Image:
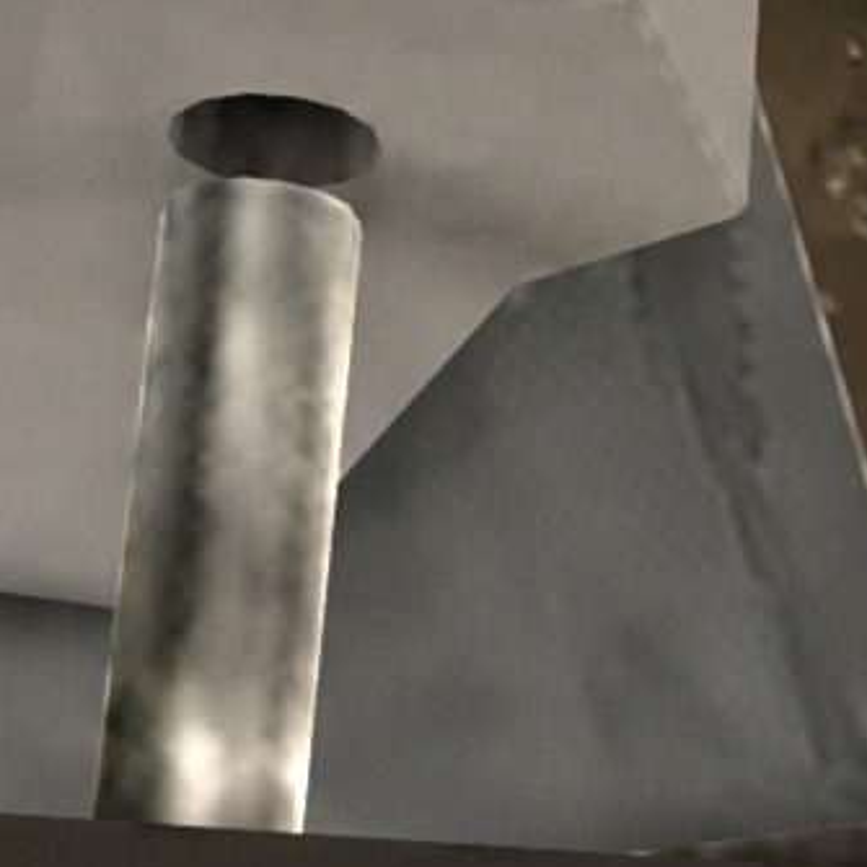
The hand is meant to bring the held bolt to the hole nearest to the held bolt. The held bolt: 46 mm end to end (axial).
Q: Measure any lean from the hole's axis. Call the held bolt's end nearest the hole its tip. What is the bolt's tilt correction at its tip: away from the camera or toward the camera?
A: The tip needs 3° away from the camera.

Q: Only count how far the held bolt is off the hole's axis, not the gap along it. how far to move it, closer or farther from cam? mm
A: closer, 0.8 mm

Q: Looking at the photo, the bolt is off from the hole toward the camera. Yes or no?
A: No

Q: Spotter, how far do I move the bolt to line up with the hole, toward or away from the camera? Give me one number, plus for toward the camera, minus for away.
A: +0.8 mm
